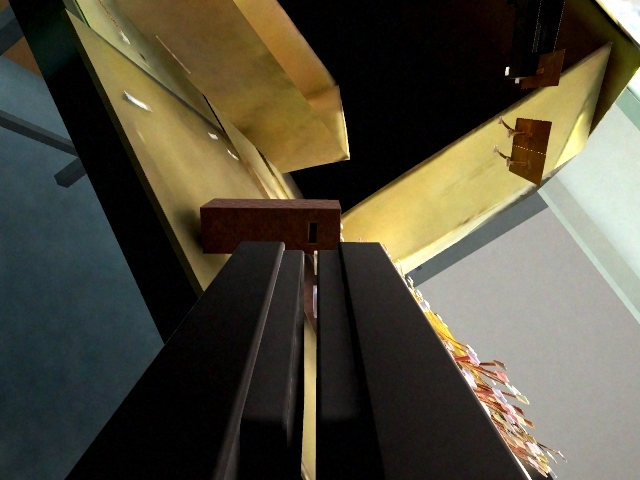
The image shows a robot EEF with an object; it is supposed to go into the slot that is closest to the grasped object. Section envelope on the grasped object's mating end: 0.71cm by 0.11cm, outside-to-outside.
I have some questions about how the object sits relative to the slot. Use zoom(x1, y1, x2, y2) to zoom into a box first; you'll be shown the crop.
zoom(250, 200, 360, 310)
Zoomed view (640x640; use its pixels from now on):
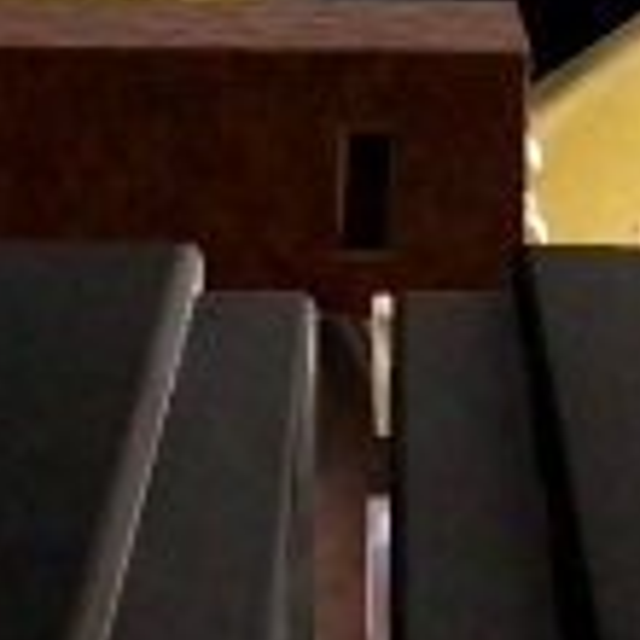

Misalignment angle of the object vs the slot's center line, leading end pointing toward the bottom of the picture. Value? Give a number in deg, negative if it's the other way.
+0.4

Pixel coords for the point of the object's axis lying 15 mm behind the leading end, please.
(385, 427)

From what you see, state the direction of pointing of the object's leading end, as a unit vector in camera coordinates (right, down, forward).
[-0.02, -0.25, 0.97]

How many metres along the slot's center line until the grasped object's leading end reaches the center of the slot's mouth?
Can't tell exactly when looking along the axis: about 0.042 to 0.062 m. A look from the side would help.

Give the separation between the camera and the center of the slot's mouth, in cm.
19.4 cm

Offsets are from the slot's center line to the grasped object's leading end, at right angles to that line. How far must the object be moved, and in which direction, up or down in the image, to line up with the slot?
2 mm down

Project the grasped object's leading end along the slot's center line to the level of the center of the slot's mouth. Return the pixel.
(387, 170)

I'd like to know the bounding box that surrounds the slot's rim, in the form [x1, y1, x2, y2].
[339, 131, 388, 249]

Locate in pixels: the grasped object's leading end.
(382, 348)

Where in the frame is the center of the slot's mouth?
(363, 191)

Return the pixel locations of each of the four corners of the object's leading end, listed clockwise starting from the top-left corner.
(374, 294), (390, 294), (390, 401), (374, 401)
